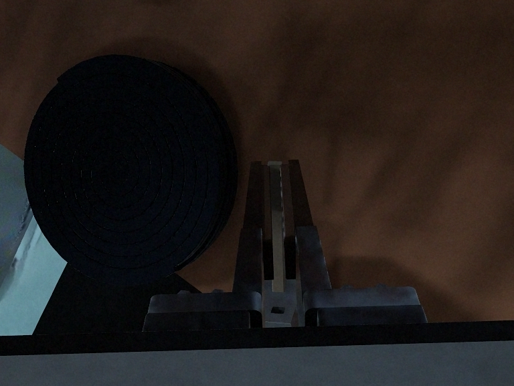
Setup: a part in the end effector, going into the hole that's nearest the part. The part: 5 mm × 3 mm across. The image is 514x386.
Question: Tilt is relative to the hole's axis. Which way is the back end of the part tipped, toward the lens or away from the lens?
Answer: Away from the lens

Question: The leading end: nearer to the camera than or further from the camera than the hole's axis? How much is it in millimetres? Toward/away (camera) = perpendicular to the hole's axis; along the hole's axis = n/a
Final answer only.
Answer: Further, 1.8 mm

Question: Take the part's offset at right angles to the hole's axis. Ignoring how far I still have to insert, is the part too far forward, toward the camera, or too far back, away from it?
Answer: It's too far back.

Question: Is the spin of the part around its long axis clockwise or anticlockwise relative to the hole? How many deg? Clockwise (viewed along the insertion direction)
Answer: Anticlockwise, 10°

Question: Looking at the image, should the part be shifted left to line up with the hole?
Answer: Yes

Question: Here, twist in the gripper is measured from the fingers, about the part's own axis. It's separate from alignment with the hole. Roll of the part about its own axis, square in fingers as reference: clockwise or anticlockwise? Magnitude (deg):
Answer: Clockwise, 8°

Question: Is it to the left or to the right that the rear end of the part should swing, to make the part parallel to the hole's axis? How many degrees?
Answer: Left, 10°

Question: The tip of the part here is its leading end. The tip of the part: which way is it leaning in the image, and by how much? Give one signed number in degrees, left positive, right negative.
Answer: 10°

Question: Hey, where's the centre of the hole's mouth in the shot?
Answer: (278, 310)

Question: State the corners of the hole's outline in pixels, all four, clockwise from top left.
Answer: (272, 306), (285, 307), (283, 314), (270, 312)

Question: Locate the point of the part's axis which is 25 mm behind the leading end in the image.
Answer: (277, 237)

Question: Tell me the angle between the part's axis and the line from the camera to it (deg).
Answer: 53°

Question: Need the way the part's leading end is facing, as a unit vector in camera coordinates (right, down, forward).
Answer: [0.04, 0.89, 0.46]

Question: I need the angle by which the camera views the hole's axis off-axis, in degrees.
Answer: 46°

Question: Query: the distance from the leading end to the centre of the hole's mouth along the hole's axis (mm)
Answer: 9.0 mm

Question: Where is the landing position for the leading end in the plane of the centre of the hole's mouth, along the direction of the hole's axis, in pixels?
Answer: (282, 305)
